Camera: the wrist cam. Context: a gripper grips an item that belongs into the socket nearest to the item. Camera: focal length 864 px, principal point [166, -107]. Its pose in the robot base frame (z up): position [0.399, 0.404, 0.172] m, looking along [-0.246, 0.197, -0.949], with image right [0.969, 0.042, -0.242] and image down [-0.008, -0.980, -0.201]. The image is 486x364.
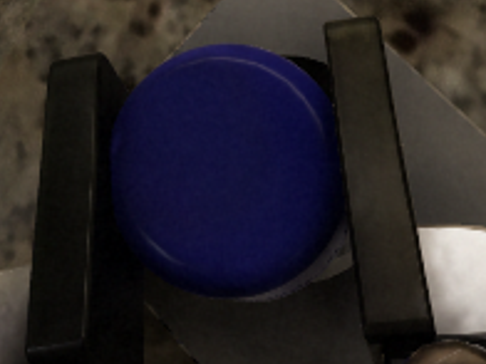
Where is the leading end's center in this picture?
[247, 185]
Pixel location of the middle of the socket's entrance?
[283, 166]
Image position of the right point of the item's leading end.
[355, 188]
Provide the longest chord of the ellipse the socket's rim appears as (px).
233 px
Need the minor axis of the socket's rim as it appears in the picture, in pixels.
217 px
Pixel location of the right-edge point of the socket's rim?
[397, 168]
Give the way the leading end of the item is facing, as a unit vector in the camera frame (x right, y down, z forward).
[0.24, 0.44, 0.87]
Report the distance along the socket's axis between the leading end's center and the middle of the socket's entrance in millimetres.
Can't tell exactly when looking along the axis: about 0 to 11 mm. A look from the side would help.
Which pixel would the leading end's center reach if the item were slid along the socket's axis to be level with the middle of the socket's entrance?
[254, 179]
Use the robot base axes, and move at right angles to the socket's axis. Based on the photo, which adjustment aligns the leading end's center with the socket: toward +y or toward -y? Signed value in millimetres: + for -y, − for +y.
-2
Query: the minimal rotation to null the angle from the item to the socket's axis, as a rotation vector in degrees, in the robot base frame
[14, 1, 0]
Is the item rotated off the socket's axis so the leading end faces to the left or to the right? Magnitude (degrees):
0°
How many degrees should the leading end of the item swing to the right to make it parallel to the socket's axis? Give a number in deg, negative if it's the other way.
0
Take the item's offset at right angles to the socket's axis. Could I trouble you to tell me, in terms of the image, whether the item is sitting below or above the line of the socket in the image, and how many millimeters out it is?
Below, 2 mm
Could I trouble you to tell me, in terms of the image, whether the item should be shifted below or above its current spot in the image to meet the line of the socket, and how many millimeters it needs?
Above, 2 mm
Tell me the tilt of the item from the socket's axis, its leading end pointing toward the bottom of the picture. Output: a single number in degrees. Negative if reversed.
14
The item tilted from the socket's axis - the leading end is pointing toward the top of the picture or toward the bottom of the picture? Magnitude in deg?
down, 14°
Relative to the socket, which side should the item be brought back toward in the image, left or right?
Right
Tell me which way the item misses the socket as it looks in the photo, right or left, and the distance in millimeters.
Left, 4 millimeters
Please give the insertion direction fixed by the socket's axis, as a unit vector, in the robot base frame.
[0.00, 0.00, -1.00]
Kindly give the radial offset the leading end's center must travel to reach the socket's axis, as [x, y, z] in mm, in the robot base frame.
[4.3, 2.2, 0.0]
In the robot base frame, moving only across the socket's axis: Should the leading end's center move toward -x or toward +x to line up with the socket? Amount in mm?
+x, 4 mm
